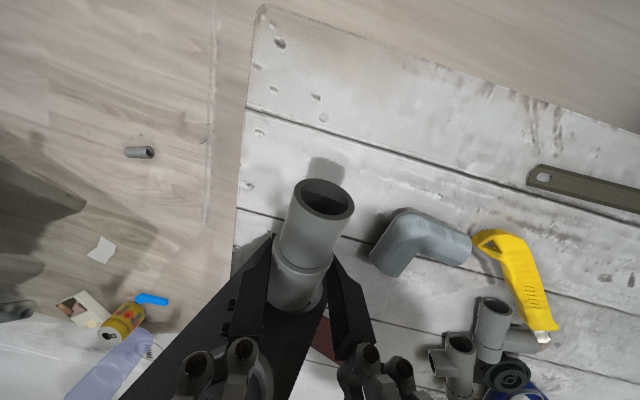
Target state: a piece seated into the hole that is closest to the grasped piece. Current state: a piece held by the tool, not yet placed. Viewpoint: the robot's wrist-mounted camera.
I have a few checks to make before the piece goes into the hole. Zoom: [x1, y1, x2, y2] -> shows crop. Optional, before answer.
[200, 160, 390, 350]
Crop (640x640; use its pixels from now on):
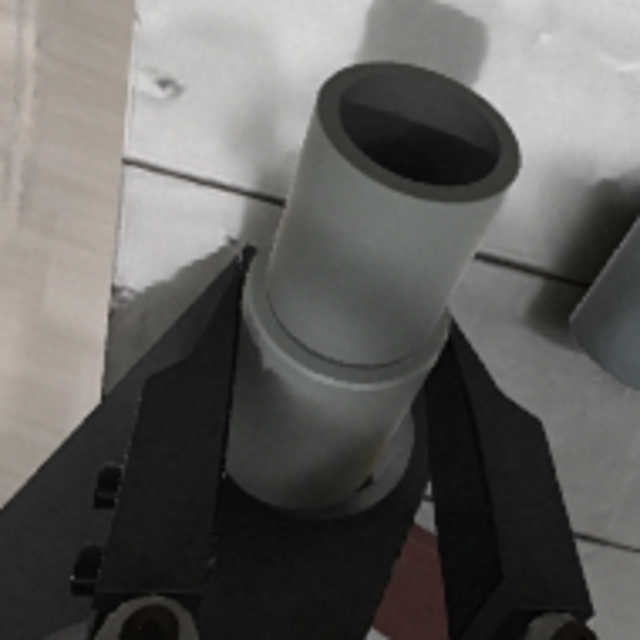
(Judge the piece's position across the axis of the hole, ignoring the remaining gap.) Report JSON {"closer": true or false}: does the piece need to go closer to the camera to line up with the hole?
{"closer": false}
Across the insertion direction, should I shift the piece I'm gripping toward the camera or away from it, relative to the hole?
I should shift it away from the camera.
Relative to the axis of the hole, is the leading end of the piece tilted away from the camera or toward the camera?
Away
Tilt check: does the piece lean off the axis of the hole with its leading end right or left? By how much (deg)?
Left, 2°
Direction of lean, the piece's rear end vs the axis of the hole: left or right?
Right
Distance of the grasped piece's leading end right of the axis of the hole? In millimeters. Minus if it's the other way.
-3.2
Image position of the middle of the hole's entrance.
[317, 417]
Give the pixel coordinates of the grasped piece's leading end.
[299, 421]
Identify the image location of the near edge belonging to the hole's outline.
[290, 496]
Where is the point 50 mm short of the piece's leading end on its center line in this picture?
[367, 256]
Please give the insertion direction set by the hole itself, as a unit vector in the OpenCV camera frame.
[-0.26, 0.78, 0.57]
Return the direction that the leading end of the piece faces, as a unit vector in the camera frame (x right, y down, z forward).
[-0.30, 0.74, 0.60]
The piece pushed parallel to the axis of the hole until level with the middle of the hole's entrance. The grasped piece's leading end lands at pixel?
[294, 436]
